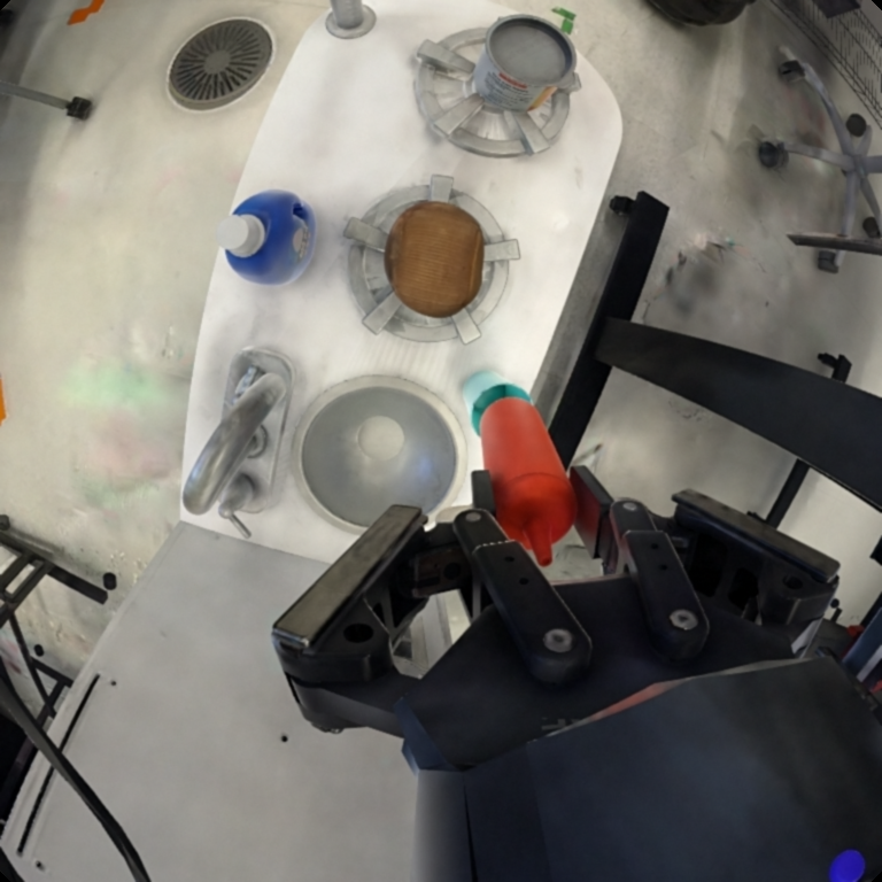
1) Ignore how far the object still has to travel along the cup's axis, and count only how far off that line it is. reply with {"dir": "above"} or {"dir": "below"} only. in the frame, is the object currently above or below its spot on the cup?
{"dir": "above"}
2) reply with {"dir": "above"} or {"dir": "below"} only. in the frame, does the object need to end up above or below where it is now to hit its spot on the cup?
{"dir": "below"}
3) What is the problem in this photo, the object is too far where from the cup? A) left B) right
A
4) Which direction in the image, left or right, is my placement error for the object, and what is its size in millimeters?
Left, 16 mm
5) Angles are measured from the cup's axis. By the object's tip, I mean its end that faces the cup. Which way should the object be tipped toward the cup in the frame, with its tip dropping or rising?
dropping
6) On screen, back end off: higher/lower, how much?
Lower, 3.6°
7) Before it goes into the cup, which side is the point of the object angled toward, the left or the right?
It's angled toward the right.
